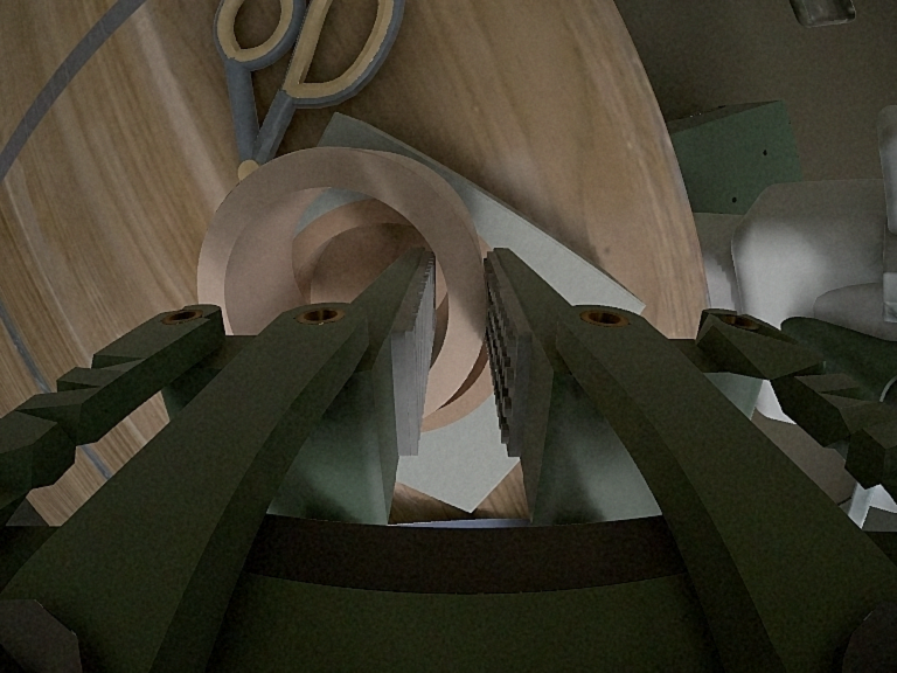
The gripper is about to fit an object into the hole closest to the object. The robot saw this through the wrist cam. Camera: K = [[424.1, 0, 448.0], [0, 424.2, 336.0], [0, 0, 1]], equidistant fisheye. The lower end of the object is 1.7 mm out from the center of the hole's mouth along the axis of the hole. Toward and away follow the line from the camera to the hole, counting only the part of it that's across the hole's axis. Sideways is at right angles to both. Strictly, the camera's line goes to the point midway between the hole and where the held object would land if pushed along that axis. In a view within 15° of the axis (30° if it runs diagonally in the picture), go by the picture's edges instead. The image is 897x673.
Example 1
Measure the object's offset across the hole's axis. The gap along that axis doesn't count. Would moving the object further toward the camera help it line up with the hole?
No
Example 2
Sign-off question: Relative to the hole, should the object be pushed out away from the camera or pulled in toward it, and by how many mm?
Out away from the camera, 20.7 mm
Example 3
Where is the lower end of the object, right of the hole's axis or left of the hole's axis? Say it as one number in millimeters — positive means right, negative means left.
-18.0
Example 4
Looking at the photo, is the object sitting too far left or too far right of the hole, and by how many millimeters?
Too far left, 18.0 mm
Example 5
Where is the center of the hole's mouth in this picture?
(387, 329)
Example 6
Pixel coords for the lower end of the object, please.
(369, 261)
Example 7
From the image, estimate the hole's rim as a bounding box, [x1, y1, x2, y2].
[287, 222, 494, 417]
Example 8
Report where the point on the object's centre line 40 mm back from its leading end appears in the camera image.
(339, 296)
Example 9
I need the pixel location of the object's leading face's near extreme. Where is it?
(423, 164)
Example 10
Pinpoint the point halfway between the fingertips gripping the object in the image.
(459, 288)
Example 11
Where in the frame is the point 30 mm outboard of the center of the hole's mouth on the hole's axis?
(373, 366)
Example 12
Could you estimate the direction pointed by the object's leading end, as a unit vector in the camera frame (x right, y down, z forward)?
[0.03, -0.40, 0.92]
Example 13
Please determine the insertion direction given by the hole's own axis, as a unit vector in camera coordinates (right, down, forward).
[0.02, -0.41, 0.91]
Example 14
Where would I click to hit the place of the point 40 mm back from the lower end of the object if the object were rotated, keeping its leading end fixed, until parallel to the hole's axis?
(340, 297)
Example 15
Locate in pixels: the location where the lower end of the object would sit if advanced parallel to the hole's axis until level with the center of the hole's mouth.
(370, 260)
